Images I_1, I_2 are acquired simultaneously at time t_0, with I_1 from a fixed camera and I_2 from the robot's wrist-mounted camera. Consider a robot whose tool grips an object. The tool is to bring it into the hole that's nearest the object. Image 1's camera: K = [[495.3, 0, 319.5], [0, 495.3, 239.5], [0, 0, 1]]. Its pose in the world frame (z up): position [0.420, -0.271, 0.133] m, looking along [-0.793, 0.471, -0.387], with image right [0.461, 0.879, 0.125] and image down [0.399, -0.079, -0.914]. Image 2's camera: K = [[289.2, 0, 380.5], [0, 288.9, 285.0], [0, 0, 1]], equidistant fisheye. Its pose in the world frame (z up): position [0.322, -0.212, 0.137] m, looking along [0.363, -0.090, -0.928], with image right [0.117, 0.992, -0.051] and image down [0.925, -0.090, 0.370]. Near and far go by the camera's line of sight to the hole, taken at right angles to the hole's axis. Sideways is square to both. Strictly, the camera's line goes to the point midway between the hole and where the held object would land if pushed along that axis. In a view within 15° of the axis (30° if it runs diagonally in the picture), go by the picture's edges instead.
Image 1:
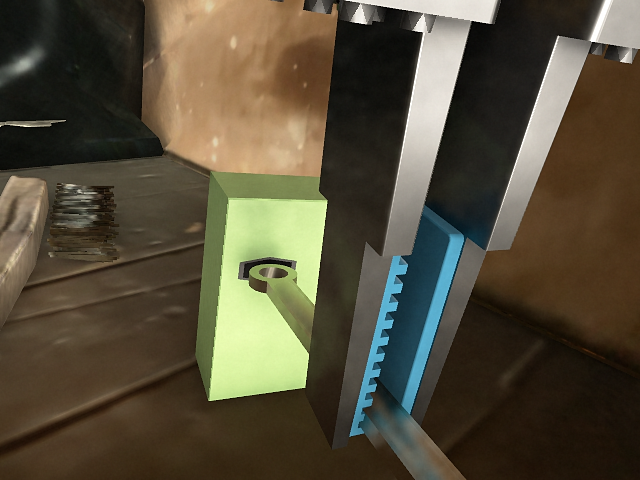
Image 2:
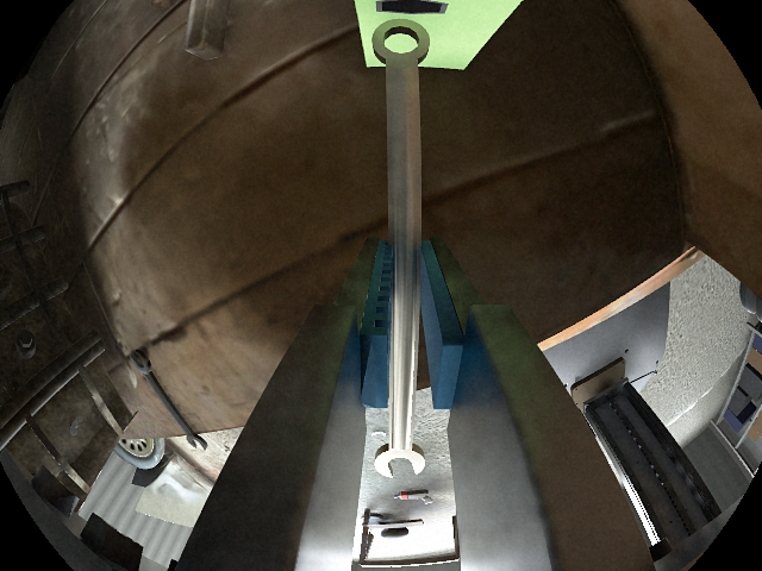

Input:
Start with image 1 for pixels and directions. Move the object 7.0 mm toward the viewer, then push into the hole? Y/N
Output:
No. That move goes the wrong way. Swing the object's tail end 3° to the left and 5° away from the viewer, pivoting on its leading end. Move the object 7.0 mm away from the viewer. Then guide it straight in.
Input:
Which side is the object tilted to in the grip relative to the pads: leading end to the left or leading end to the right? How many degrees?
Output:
0°
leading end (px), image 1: [266, 269]
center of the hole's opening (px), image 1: [267, 269]
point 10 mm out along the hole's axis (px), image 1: [275, 282]
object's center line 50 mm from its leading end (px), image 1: [318, 336]
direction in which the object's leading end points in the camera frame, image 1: [-0.38, -0.32, 0.87]
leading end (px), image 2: [399, 22]
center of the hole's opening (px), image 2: [411, 6]
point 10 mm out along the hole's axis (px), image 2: [413, 29]
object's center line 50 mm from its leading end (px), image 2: [404, 172]
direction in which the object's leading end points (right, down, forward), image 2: [-0.01, -0.96, -0.28]
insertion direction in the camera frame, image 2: [-0.03, -0.93, -0.37]
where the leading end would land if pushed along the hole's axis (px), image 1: [258, 257]
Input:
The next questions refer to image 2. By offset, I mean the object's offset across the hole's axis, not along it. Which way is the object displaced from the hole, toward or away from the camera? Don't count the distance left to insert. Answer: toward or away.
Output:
toward
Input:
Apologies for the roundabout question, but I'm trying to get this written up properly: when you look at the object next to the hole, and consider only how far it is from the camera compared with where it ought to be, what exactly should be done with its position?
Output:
Move it farther from the camera
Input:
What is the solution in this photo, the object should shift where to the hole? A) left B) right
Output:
B
